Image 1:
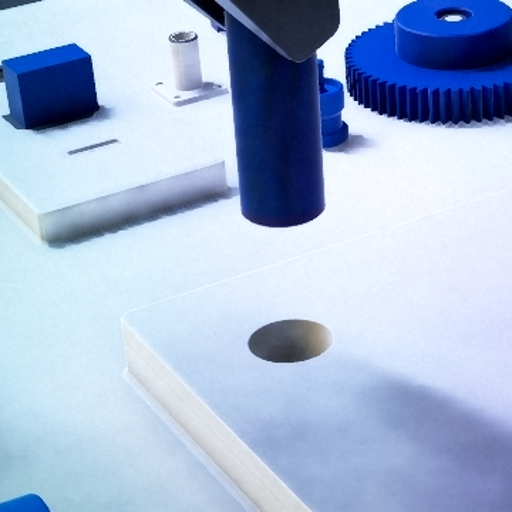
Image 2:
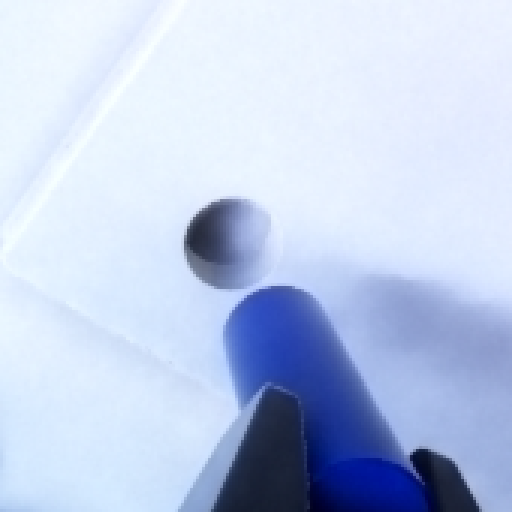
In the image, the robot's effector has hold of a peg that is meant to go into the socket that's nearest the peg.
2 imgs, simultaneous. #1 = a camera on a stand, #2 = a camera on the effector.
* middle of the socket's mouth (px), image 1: (290, 340)
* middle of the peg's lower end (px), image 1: (283, 209)
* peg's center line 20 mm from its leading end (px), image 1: (276, 111)
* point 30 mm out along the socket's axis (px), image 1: (278, 205)
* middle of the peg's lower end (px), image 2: (276, 336)
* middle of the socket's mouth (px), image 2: (233, 244)
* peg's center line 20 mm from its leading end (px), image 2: (302, 398)
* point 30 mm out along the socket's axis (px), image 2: (255, 309)
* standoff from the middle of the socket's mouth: 31 mm
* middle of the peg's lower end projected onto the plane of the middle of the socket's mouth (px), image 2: (251, 264)
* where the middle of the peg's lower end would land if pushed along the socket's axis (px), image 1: (295, 352)
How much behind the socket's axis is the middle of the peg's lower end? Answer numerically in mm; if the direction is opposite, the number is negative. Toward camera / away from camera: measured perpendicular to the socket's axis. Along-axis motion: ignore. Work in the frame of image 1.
-5
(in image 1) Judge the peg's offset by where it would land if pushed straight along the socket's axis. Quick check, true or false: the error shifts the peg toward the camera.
True
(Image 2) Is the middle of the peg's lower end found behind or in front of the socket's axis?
behind
